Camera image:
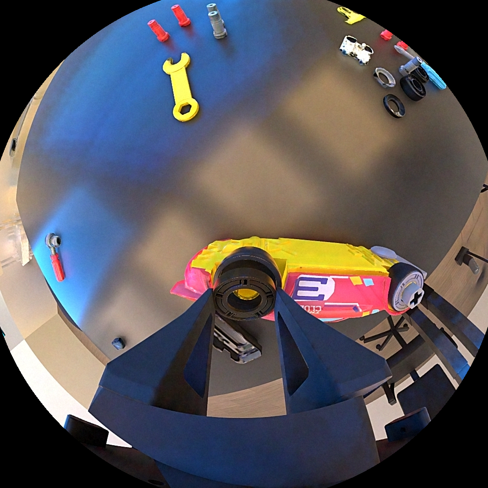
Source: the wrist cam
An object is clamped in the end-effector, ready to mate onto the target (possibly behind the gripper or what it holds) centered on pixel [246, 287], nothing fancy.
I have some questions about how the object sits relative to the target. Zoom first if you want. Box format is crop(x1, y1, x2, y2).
crop(190, 230, 290, 330)
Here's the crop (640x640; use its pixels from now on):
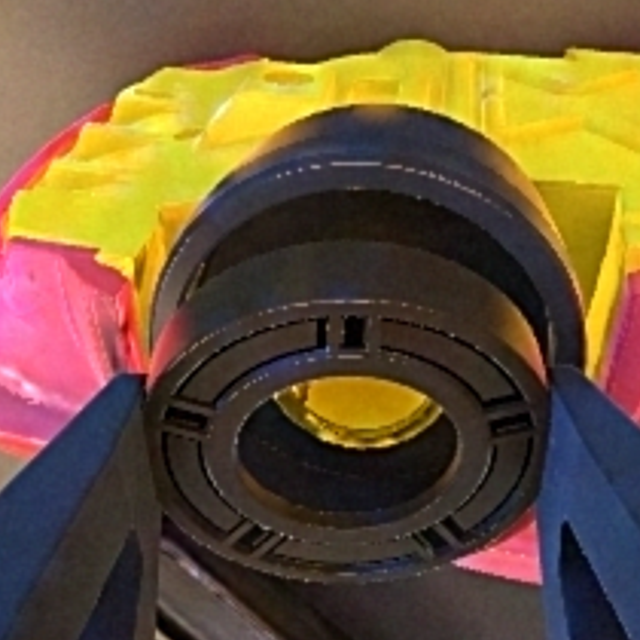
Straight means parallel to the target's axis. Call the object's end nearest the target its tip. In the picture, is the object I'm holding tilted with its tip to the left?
Yes
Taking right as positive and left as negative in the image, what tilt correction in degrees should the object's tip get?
9°
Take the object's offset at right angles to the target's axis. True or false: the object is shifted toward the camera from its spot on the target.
True
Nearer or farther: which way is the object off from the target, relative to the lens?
Nearer
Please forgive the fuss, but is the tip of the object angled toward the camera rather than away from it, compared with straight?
Yes
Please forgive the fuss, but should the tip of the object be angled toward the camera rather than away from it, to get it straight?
No
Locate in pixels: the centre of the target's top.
(359, 370)
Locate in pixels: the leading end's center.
(346, 396)
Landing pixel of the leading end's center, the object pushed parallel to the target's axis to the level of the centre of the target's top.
(355, 354)
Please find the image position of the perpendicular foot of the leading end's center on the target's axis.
(350, 413)
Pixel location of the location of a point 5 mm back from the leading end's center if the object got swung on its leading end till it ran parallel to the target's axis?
(340, 423)
